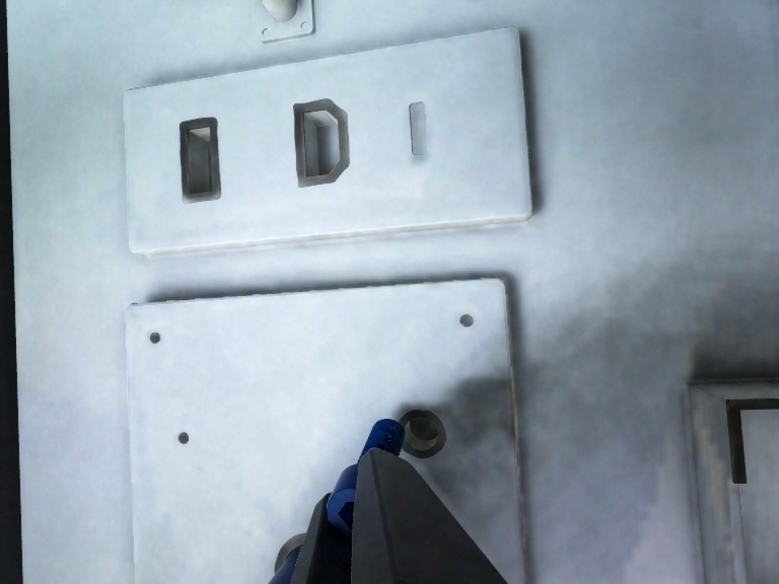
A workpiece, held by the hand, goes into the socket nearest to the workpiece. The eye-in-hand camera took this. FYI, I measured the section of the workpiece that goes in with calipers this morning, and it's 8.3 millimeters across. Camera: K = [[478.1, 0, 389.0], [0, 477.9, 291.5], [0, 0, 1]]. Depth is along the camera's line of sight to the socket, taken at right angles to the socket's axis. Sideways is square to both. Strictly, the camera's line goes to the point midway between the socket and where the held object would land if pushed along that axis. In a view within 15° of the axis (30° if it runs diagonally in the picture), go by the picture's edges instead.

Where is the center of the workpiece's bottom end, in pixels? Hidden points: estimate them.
(388, 432)
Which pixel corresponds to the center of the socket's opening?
(420, 433)
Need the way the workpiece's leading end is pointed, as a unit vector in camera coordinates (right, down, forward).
[0.21, -0.30, 0.93]
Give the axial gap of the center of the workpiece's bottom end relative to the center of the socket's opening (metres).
0.0074
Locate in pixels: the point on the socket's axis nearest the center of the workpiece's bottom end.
(417, 441)
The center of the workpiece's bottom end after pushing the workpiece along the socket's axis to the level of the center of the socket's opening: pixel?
(394, 424)
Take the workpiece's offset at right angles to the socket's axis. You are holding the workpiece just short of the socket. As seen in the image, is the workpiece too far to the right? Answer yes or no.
No
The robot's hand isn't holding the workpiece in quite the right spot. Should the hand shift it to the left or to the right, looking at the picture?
It should shift it to the right.
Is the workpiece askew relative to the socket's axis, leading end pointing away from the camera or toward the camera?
toward
